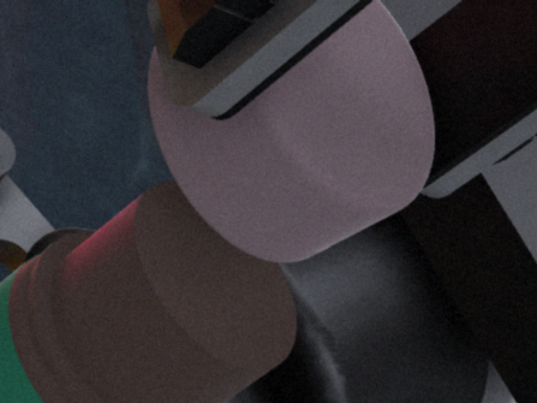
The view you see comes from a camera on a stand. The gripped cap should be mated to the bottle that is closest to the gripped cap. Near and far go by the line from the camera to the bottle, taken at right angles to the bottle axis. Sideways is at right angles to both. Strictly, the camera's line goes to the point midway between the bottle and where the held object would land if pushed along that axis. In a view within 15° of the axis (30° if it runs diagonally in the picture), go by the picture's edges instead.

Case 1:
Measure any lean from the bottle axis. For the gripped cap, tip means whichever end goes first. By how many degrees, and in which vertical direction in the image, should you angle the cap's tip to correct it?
8° down
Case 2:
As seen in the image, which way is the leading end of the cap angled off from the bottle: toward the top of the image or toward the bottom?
top
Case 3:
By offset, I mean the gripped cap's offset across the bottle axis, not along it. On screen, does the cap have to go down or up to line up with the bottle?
Down
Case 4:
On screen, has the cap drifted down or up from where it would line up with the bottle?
Up
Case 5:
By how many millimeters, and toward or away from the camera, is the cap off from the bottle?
10.9 mm away from the camera.
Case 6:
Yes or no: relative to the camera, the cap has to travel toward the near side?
Yes
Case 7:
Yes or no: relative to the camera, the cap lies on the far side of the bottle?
Yes
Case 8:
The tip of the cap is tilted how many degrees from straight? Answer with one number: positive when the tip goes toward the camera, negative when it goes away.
-6°
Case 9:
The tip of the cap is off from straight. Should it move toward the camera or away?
toward
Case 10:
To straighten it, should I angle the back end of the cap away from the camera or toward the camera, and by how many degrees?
Away from the camera, 6 degrees
